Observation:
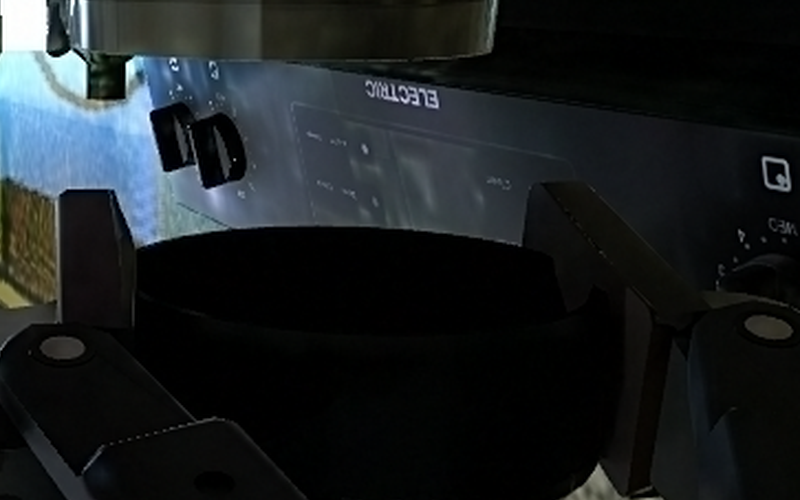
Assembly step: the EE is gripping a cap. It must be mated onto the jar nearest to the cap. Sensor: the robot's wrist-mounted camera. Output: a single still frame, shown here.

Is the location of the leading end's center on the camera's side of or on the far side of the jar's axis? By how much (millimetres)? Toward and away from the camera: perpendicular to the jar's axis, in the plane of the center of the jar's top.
Unclear from this view: probably between 14.0 mm to the camera's side and 2.0 mm to the far side. I'd look again from closer, or from another side.
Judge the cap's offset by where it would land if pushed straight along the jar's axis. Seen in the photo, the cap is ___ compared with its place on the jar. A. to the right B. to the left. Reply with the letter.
A
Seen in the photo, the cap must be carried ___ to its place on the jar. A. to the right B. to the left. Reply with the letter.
B
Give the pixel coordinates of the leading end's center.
(351, 271)
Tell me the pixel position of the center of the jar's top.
(277, 46)
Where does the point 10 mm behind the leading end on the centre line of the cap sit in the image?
(348, 357)
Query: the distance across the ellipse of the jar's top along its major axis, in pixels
421
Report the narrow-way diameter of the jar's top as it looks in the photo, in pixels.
26
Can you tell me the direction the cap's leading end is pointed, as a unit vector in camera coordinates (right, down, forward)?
[0.00, -0.98, -0.17]
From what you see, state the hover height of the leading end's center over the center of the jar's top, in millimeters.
24.5
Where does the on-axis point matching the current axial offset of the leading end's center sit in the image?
(271, 251)
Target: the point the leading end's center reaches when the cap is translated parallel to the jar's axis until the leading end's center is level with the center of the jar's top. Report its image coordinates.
(359, 52)
